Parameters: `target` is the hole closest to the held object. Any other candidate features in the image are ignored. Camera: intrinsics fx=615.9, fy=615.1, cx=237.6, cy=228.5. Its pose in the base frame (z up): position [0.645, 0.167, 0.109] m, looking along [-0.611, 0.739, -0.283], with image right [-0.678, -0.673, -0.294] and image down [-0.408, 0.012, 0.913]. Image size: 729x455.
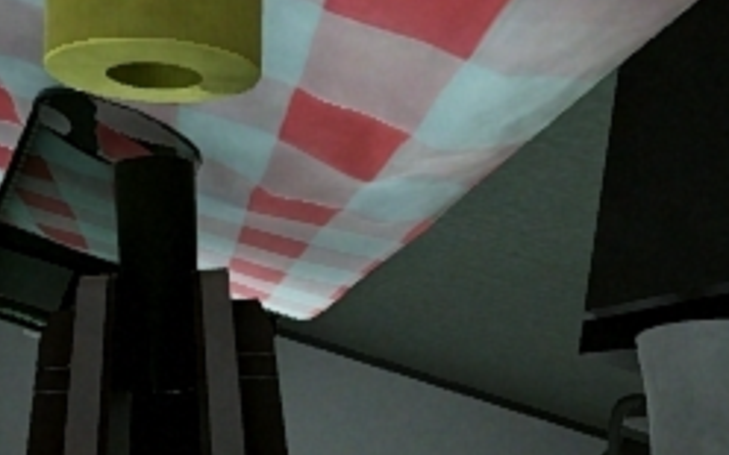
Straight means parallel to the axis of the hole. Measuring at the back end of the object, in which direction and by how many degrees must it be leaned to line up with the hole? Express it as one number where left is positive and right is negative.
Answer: +4°

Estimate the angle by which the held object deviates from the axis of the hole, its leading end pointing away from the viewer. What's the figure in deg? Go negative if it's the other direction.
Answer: 4

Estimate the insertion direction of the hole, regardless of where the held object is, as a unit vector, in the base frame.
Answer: [0.37, 0.00, -0.93]

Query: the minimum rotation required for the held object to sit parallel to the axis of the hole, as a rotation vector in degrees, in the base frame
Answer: [-5, 1, -2]
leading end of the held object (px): [154, 163]
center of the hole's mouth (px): [154, 76]
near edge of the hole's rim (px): [154, 62]
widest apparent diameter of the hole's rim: 97 px
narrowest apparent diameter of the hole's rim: 27 px
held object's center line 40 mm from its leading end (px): [163, 369]
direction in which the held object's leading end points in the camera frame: [-0.05, -0.99, 0.09]

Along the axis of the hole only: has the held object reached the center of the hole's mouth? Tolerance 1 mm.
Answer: no
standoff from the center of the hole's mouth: 17.2 mm
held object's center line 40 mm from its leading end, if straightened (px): [149, 367]
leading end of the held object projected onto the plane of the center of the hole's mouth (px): [156, 77]
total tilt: 5°
